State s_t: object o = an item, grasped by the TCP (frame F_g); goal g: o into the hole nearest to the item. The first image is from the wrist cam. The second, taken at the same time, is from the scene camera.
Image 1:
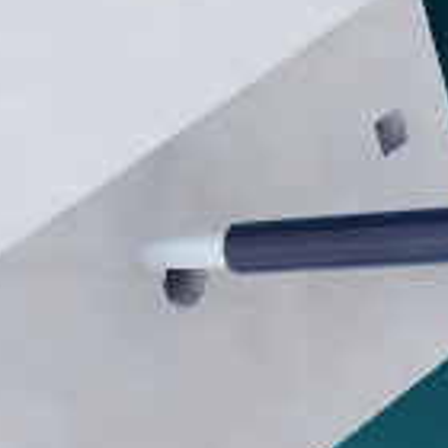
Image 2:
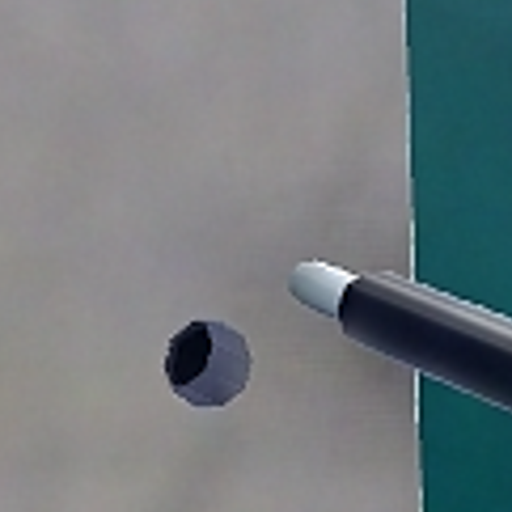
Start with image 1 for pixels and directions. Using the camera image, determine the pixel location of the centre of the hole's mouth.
(186, 279)
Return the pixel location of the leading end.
(152, 254)
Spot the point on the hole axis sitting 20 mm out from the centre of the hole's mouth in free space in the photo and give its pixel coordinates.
(365, 317)
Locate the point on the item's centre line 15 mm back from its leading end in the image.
(288, 245)
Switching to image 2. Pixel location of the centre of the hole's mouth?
(208, 363)
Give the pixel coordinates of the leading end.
(308, 282)
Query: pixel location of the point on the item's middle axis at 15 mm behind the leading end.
(409, 324)
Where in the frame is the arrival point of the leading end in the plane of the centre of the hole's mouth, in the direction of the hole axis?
(300, 279)
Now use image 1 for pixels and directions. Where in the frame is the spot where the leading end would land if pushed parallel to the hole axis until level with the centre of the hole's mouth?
(129, 249)
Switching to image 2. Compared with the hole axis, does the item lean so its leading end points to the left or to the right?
Left
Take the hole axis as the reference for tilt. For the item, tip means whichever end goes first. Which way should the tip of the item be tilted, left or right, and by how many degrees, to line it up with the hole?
Right, 9 degrees
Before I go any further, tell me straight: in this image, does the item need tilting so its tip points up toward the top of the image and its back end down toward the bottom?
No
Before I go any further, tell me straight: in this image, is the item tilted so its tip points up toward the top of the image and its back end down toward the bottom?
Yes
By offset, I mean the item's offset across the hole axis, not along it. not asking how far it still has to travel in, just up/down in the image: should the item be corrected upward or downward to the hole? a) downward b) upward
a
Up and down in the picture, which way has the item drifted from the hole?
Up
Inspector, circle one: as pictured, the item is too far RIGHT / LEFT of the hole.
Right
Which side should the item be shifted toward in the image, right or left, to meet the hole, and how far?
Left, 5 mm
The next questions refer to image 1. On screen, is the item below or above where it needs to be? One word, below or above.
above
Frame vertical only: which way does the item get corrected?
Toward the bottom
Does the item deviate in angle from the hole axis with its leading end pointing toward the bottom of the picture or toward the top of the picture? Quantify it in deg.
10° down
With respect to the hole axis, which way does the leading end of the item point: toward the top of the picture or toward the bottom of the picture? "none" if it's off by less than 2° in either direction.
Down
